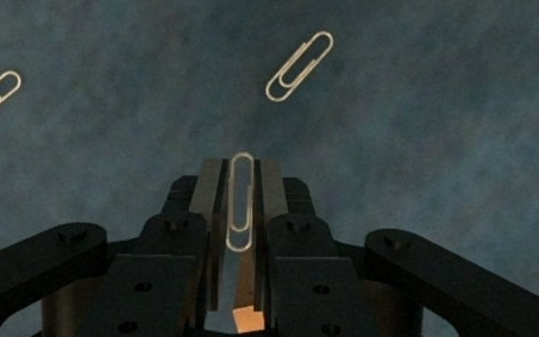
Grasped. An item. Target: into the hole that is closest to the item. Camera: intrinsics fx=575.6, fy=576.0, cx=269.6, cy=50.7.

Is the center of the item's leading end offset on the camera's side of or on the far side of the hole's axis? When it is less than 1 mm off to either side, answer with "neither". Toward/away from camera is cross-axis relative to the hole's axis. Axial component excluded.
camera's side
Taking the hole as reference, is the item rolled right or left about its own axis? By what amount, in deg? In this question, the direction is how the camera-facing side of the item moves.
3.4° right
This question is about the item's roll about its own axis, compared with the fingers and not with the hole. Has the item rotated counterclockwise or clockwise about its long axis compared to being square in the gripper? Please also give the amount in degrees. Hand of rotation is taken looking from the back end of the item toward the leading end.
0.1° counterclockwise
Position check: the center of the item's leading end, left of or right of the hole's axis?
left
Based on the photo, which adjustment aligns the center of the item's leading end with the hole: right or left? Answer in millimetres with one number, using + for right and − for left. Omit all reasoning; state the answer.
2.9
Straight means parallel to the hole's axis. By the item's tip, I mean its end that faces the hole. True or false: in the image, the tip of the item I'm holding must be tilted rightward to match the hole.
True
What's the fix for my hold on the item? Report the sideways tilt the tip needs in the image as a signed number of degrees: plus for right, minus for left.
15.6°
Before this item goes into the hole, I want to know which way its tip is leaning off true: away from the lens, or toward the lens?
Away from the lens
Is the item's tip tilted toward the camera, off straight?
No.
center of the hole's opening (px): (260, 291)
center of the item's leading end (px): (238, 251)
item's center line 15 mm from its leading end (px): (240, 200)
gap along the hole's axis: 16.1 mm
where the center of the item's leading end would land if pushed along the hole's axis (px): (252, 303)
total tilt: 15.9°
